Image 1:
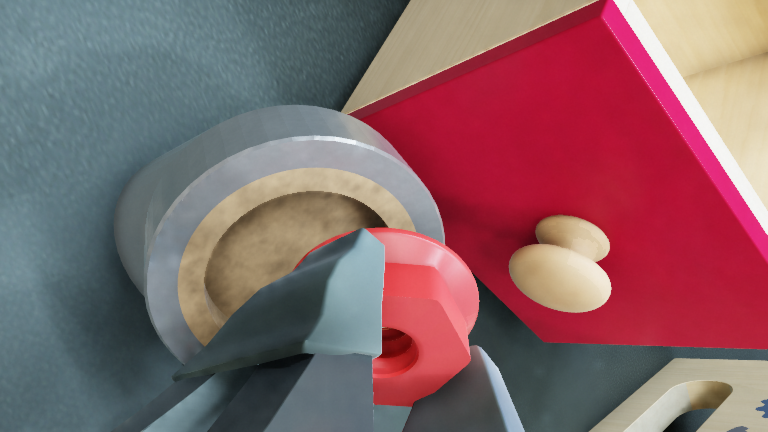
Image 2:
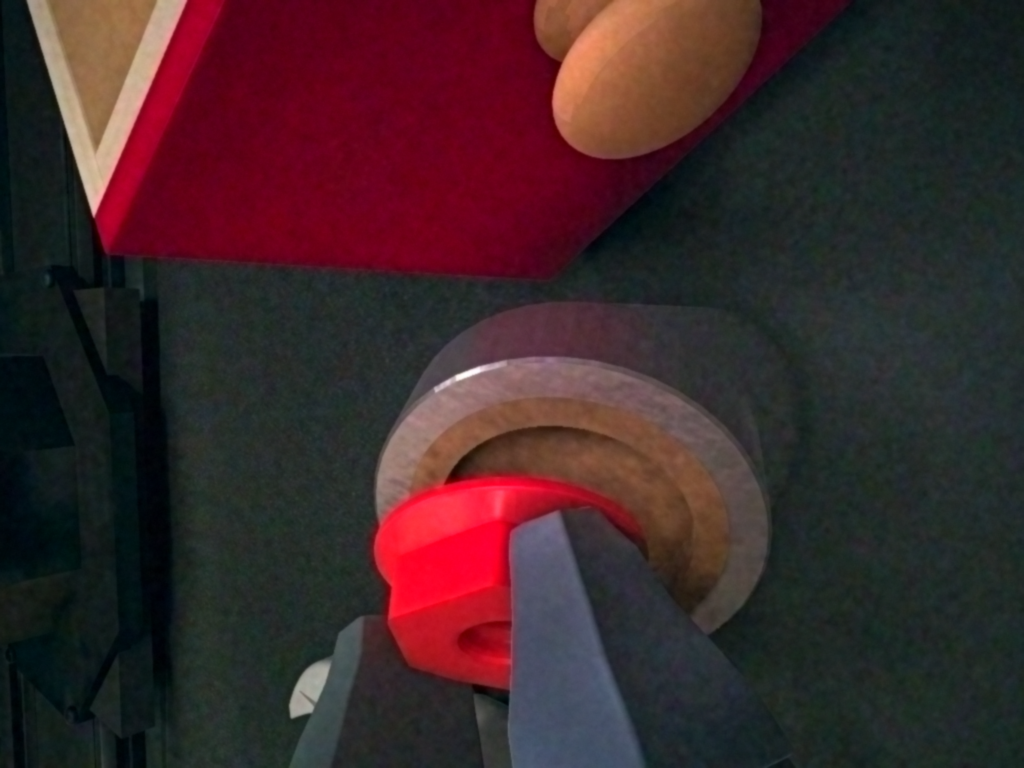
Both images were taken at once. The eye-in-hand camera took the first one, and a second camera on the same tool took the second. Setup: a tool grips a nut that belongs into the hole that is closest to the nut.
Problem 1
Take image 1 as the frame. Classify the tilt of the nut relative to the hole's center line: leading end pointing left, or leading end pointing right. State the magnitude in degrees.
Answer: Right, 19 deg
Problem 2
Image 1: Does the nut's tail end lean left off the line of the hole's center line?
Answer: Yes
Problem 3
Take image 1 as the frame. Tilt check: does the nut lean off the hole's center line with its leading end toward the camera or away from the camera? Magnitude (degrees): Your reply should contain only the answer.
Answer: Toward, 2 deg
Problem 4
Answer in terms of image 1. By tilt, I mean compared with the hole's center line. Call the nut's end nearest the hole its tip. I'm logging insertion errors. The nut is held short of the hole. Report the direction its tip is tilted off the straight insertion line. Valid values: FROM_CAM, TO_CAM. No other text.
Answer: TO_CAM
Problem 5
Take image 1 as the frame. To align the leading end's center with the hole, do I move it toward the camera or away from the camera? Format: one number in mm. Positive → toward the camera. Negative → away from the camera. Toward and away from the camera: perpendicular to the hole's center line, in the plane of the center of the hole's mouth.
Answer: 0
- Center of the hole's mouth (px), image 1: (305, 279)
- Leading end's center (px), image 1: (381, 302)
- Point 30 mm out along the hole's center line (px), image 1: (341, 378)
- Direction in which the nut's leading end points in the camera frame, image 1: [0.01, -0.59, 0.81]
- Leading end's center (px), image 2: (511, 552)
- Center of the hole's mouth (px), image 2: (563, 532)
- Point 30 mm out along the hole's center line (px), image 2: (532, 696)
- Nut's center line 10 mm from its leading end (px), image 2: (510, 624)
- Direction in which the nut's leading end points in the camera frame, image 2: [0.02, -0.74, 0.67]
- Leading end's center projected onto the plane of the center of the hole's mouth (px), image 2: (532, 475)
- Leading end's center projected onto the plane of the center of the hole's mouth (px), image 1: (357, 256)
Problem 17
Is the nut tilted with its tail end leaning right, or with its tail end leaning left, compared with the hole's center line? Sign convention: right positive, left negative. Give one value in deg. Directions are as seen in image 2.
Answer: +12
